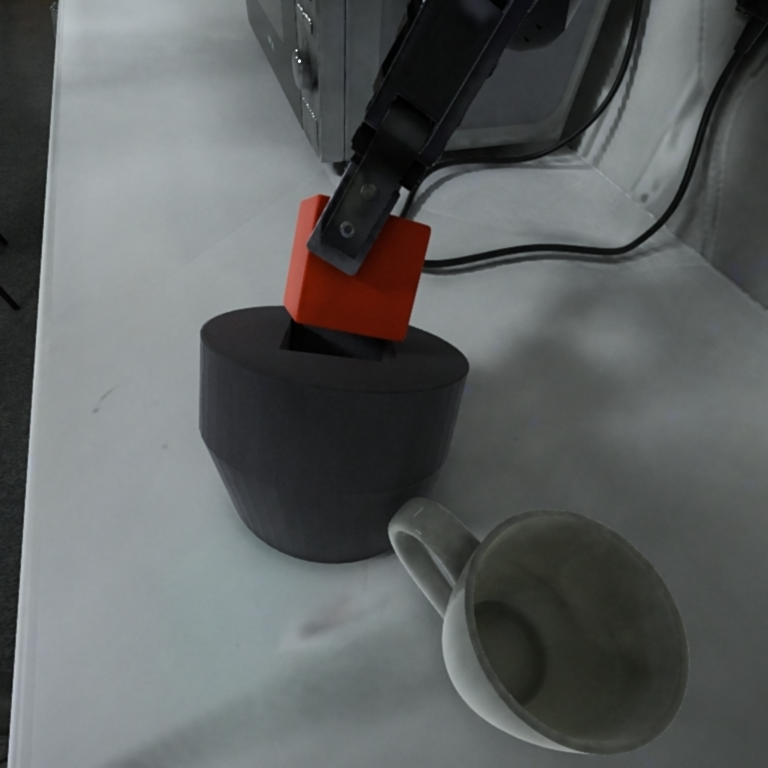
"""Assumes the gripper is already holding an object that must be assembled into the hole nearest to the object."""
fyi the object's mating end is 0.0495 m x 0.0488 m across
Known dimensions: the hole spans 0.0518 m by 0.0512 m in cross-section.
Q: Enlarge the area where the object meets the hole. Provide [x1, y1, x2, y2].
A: [260, 200, 530, 470]
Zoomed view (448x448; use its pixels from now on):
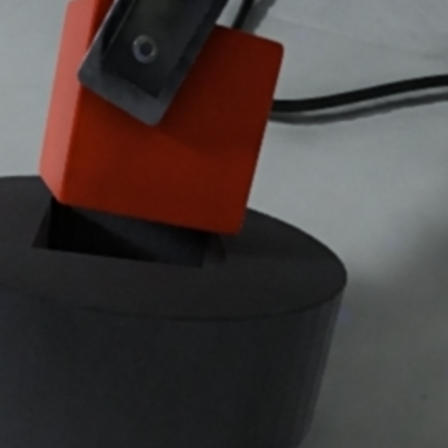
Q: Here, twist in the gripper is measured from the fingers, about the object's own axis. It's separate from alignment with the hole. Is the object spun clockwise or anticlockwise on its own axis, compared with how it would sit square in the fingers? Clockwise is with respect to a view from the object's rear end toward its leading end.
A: anticlockwise
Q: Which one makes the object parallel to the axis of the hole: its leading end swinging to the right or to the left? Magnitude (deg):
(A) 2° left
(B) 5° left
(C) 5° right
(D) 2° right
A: C
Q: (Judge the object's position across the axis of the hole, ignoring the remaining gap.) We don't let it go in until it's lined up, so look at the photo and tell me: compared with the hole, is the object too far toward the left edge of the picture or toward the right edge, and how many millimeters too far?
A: Toward the left edge, 1 mm
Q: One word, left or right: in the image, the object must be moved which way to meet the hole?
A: right
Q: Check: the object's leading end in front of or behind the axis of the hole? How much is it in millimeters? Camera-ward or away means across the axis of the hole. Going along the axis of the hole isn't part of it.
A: 2 mm behind
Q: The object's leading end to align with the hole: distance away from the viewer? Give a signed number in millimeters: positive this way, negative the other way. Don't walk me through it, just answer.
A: -2
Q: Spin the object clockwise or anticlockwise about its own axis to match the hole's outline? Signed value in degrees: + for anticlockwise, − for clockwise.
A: -12
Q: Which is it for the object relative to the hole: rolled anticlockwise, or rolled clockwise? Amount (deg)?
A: 12° anticlockwise
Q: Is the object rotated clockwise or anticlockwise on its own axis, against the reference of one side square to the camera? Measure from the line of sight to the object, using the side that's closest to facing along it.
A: anticlockwise
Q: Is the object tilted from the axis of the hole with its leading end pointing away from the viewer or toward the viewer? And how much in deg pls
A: 7° toward
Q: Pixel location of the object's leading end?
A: (132, 203)
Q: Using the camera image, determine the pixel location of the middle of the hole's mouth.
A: (133, 230)
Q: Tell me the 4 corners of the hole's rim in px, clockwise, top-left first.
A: (51, 196), (212, 217), (232, 272), (31, 247)
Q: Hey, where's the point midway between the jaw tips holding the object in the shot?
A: (107, 110)
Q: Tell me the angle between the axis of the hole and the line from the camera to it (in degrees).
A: 73
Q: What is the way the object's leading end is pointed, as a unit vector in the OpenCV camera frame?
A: [-0.23, 0.94, 0.24]
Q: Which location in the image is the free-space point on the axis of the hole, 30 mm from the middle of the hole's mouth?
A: (147, 124)
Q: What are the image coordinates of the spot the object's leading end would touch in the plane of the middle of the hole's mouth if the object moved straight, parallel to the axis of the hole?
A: (129, 228)
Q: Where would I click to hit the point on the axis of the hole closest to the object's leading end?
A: (136, 205)
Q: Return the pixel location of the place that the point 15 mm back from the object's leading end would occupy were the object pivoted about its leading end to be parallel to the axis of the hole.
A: (139, 150)
